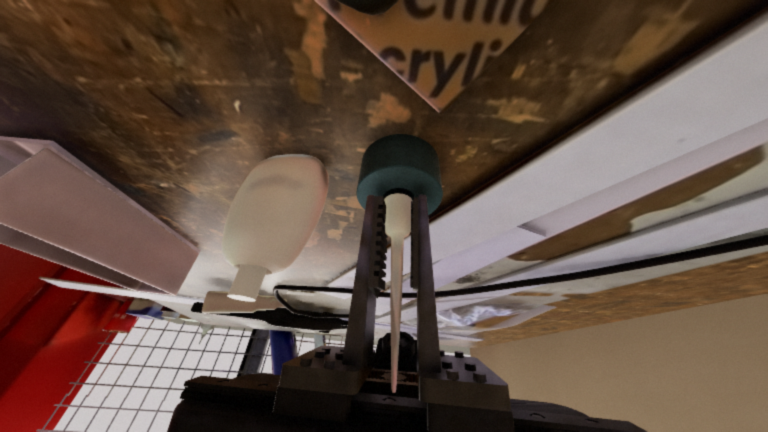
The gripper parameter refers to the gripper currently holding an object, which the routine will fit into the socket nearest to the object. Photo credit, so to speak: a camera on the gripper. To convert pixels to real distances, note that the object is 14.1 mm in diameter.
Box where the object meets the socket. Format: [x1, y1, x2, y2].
[340, 190, 480, 330]
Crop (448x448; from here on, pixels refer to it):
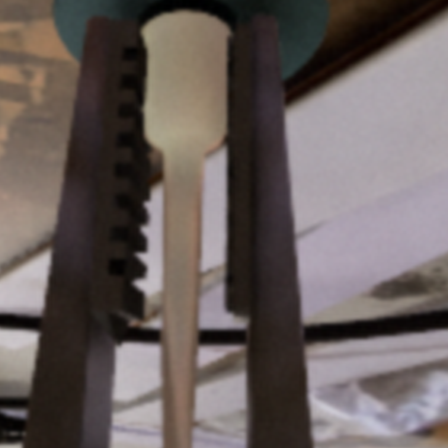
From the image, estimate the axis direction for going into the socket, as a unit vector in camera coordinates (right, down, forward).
[0.06, -0.81, 0.58]
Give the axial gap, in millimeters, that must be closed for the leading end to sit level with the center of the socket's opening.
2 mm
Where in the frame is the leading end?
(186, 36)
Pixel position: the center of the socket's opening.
(188, 28)
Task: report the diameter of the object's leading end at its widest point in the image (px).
89
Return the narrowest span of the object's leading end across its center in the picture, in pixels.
47
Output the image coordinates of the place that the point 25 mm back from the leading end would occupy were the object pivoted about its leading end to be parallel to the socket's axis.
(180, 174)
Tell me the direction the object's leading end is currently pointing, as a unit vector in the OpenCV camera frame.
[0.05, -0.88, 0.47]
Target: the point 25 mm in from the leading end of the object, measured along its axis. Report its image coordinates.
(182, 184)
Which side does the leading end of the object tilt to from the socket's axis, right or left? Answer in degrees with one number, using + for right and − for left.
-1
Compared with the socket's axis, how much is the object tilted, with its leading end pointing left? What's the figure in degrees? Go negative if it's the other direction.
+1
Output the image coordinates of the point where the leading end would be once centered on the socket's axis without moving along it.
(188, 36)
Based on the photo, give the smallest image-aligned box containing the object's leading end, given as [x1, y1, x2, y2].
[141, 11, 230, 58]
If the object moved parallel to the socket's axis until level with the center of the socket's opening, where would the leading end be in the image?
(186, 27)
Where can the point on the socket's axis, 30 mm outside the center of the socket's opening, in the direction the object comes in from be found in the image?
(182, 196)
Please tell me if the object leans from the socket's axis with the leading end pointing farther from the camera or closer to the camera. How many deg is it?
7° closer
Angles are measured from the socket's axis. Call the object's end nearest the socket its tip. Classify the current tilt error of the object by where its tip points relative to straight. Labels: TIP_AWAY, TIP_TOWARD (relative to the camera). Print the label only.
TIP_TOWARD
